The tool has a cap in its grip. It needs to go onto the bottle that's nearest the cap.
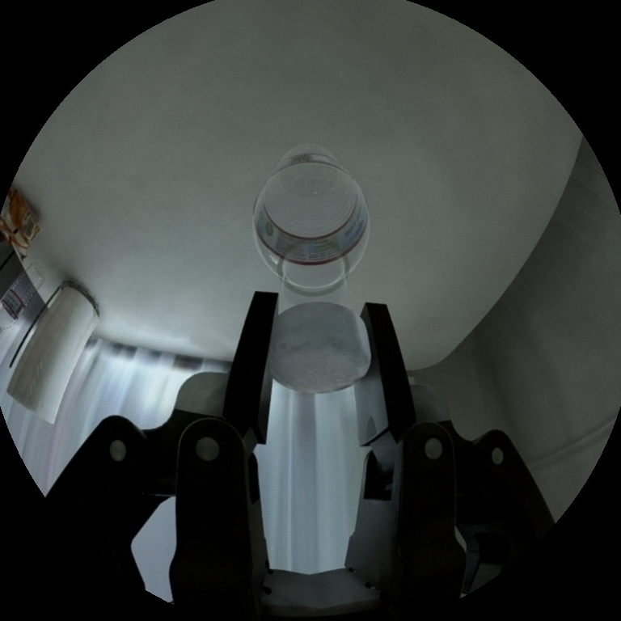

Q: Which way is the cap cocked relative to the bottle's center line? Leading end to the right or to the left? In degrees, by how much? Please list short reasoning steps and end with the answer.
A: Leading end at (317, 338)
10 mm back along its center line: (318, 366)
If it were straight, that would be at (319, 368)
The difference has a component of 0.6 px to the left
At about 3.81 px/mm, that's 0.6 / 3.81 = 0.2 mm
Its rear end leans asin(0.2 / 10) = 1° that way, so its leading end points to the right
Final answer: 1° right
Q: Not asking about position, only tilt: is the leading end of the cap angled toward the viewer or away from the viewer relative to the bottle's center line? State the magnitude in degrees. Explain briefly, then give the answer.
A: Leading end at (317, 338)
10 mm back along its center line: (318, 366)
If it were straight, that would be at (319, 368)
The difference has a component of 1.6 px toward the viewer
At about 1.78 px/mm, that's 1.6 / 1.78 = 0.9 mm
Its rear end leans asin(0.9 / 10) = 5° that way, so its leading end points away from the viewer
Final answer: 5° away
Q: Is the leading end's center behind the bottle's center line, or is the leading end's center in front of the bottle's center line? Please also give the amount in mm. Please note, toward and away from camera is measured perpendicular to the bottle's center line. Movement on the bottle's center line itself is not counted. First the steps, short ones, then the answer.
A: Leading end at (317, 338), bottle at (314, 287)
Gap along the axis ≈ 20.2 mm
Pushed straight on, it lands at (315, 291)
Its miss has a component of 3.5 px away from the viewer
Scale that way ≈ 2.14 px/mm
Offset = 3.5 / 2.14 = 1.6 mm
Final answer: 1.6 mm behind
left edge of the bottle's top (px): (282, 289)
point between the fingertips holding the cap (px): (317, 317)
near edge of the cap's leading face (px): (316, 300)
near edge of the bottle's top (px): (313, 260)
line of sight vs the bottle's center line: 41°
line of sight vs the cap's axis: 49°
